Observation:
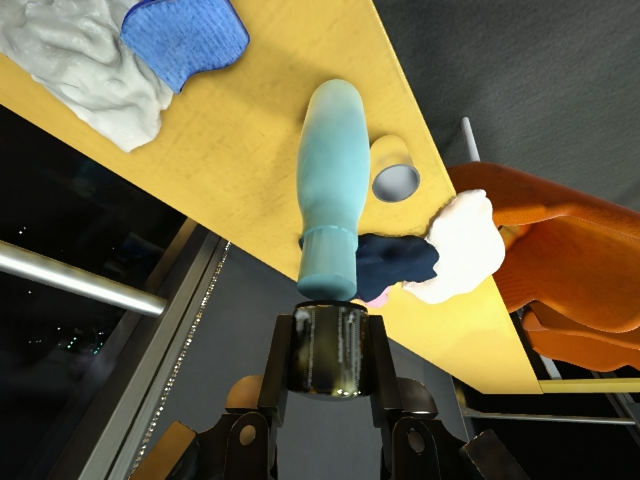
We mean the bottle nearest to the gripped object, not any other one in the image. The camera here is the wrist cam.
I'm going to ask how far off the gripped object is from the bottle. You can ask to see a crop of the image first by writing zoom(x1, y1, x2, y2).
zoom(240, 250, 450, 460)
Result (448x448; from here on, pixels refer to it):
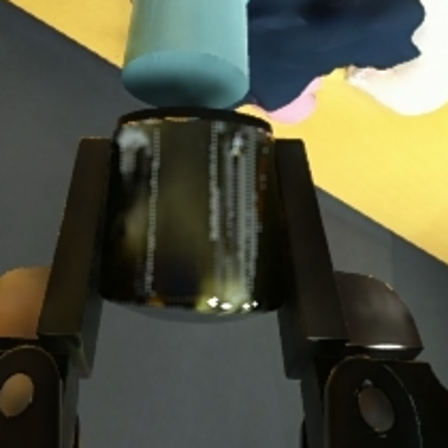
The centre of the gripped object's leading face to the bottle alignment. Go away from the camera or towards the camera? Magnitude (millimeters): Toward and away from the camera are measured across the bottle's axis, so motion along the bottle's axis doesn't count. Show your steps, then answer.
Leading end at [193, 126], bottle at [183, 85]
Gap along the axis ≈ 10.6 mm
Pushed straight on, it lands at [195, 85]
Its miss has a component of 0.5 px towards the camera
Scale that way ≈ 1.88 px/mm
Offset = 0.5 / 1.88 = 0.3 mm
Answer: 0.3 mm away
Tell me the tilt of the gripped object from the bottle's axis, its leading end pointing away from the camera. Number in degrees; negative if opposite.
-9
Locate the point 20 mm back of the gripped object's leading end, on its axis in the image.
[190, 223]
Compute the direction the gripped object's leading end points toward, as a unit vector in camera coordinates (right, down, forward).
[0.06, -0.85, 0.52]
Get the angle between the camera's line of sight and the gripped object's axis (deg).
76
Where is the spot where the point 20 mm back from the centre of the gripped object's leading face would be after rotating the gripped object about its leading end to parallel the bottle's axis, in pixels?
[190, 220]
